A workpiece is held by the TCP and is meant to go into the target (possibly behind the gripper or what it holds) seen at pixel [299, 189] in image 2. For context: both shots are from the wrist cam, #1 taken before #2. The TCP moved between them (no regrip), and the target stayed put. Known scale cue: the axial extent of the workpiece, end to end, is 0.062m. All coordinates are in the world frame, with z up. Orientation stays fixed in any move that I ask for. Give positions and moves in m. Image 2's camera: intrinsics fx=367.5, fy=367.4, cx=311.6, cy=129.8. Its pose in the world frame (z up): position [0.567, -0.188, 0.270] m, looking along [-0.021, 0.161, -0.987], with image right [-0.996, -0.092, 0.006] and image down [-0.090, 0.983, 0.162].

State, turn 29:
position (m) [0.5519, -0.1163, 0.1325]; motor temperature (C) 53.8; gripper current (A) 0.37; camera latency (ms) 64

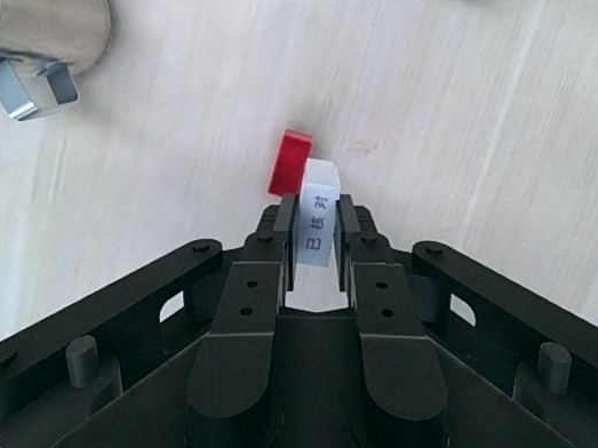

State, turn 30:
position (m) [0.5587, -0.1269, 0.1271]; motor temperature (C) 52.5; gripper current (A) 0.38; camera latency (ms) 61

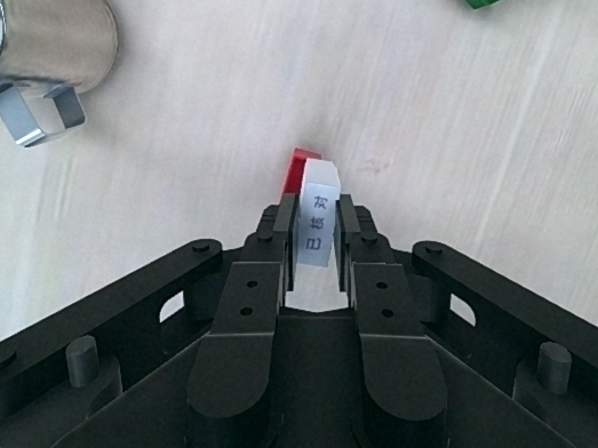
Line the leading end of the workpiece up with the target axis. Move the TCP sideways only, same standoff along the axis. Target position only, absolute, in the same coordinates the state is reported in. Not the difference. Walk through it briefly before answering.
Now at [0.5587, -0.1269, 0.1271]
Move by [0.0088, 0.0015, 0.0000]
x: 0.5587 + 0.0088 = 0.5675
y: -0.1269 + 0.0015 = -0.1254
z: 0.1271 + 0.0000 = 0.1271
Final answer: [0.5675, -0.1254, 0.1271]

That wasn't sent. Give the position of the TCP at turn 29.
[0.5519, -0.1163, 0.1325]
